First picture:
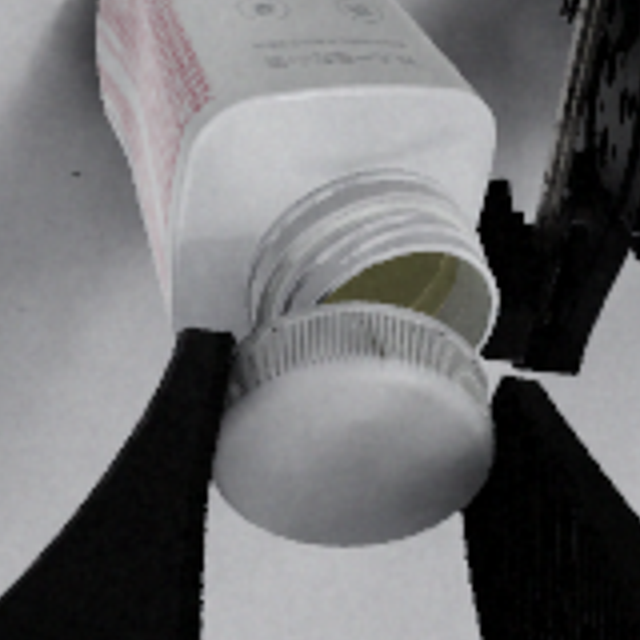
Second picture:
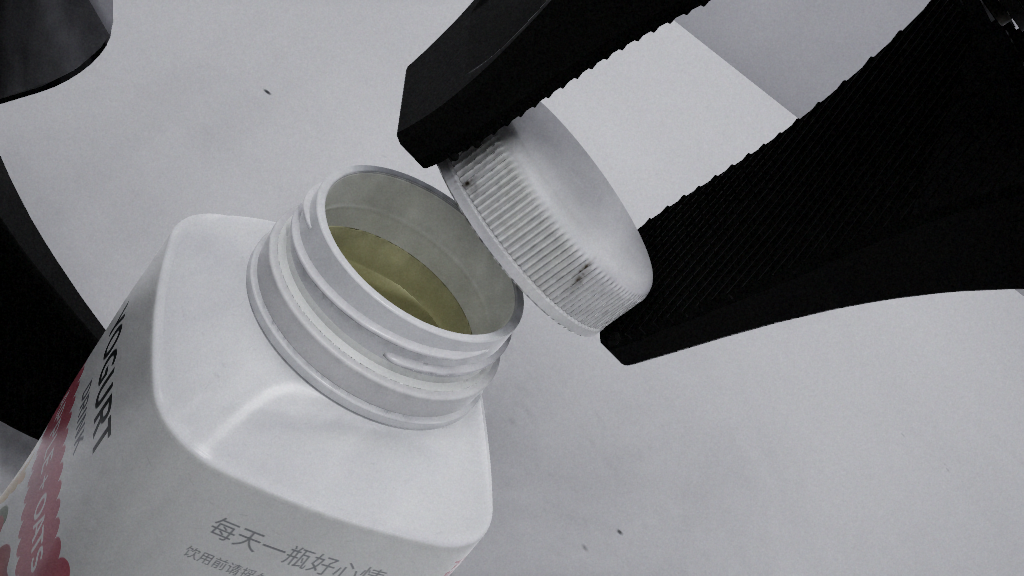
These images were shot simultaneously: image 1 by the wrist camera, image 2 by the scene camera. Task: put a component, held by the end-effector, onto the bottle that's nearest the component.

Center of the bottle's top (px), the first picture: [397, 336]
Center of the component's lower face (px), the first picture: [350, 400]
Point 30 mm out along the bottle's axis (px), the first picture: [485, 491]
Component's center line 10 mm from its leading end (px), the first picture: [351, 459]
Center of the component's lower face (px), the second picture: [515, 225]
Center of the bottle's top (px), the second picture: [424, 249]
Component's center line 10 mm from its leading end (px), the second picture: [568, 186]
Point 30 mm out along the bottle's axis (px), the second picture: [538, 99]
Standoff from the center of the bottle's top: 9 mm
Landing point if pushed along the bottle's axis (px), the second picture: [483, 265]
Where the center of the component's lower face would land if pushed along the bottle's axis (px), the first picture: [331, 359]

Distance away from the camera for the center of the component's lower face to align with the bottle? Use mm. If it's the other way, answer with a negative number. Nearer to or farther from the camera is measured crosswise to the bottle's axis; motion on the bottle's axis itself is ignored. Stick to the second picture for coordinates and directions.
-7

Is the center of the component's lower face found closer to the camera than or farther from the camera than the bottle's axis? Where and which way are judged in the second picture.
Farther

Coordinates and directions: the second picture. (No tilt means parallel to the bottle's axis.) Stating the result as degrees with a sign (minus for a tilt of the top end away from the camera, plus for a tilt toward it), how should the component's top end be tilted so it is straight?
+13°

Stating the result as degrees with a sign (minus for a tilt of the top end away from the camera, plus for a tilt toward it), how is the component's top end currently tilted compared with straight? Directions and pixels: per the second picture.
-13°

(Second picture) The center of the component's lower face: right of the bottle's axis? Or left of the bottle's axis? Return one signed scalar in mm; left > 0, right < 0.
-8

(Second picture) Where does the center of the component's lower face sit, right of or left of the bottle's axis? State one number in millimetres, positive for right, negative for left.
+8
